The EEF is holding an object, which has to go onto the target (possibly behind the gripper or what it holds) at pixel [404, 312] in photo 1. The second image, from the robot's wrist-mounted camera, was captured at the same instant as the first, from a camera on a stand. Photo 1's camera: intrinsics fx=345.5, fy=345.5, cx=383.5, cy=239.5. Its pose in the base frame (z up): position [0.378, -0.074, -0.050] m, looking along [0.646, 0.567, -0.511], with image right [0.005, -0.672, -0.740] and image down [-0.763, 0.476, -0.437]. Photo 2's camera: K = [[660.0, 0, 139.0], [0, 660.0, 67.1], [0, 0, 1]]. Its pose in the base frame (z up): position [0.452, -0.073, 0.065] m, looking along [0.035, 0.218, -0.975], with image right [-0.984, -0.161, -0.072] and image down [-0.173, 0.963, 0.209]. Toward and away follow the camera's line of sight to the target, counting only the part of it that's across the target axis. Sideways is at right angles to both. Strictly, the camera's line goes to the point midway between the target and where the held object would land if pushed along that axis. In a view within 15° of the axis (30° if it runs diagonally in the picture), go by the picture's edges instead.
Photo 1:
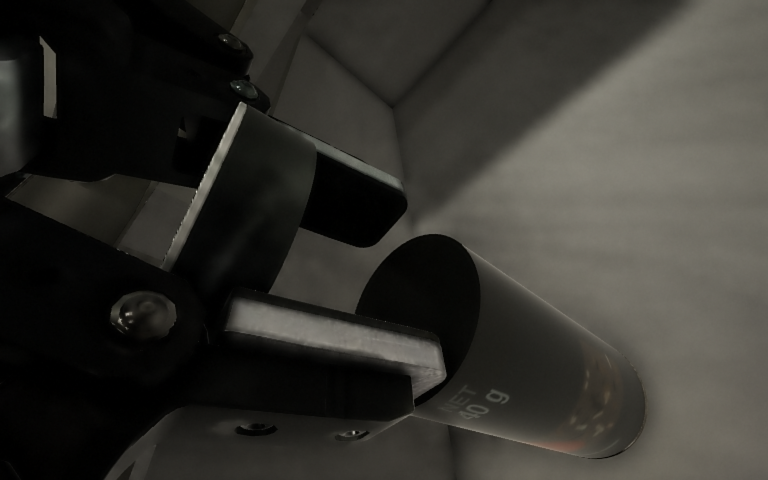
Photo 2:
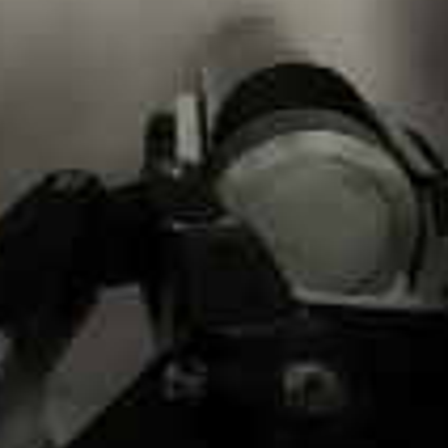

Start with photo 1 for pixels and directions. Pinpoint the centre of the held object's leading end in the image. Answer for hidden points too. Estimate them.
(261,238)

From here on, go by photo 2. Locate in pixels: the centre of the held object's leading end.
(297,200)

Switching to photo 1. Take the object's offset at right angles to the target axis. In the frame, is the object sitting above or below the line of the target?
Above

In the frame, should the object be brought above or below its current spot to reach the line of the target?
Below

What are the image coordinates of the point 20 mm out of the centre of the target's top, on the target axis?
(332,279)

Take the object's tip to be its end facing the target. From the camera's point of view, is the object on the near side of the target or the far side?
The far side.

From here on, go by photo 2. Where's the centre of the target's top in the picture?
(291,139)

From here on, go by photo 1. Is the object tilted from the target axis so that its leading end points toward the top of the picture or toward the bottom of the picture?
up

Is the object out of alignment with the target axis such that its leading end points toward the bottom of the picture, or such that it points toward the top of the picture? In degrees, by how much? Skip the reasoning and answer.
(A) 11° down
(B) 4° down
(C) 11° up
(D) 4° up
D

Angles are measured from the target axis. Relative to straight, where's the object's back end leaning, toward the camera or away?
It's leaning away from the camera.

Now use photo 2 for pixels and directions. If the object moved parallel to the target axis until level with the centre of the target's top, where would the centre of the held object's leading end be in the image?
(275,145)

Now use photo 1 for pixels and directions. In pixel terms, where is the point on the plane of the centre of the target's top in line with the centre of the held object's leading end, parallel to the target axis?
(396,303)

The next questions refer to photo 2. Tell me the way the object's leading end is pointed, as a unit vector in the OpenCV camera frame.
[0.06, -0.28, 0.96]

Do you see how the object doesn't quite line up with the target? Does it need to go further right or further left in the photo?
It needs to go further right.

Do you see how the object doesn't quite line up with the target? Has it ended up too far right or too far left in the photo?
It's ended up too far left.
